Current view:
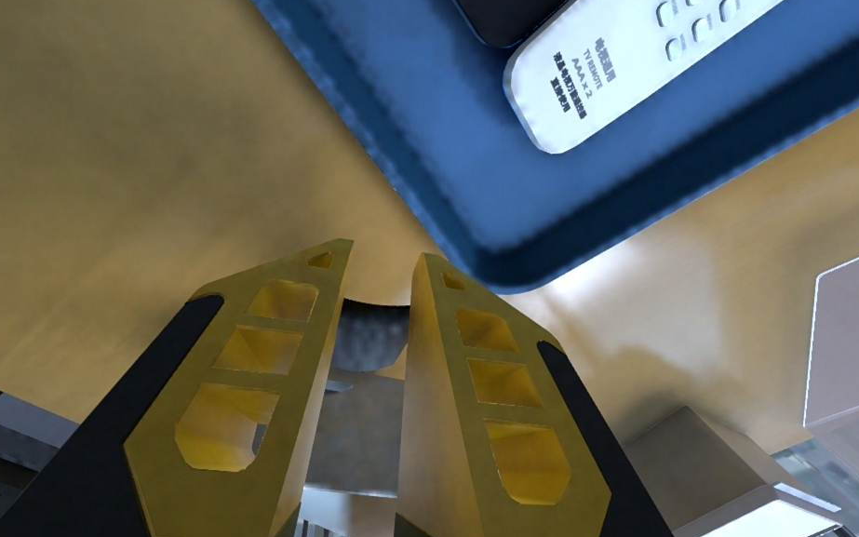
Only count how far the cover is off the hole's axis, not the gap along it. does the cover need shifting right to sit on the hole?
no
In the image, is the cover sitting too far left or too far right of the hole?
Right
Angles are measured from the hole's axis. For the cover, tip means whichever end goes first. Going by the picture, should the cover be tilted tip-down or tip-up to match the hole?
tip-up
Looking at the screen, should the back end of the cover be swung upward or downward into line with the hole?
downward
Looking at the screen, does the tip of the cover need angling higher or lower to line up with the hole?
Higher
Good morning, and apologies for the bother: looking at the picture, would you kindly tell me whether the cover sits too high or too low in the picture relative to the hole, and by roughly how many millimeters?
Too high, by 6.4 mm
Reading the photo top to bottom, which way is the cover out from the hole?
Toward the top
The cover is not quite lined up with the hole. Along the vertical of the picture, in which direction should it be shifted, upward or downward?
Downward
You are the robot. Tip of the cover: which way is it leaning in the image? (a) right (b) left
a
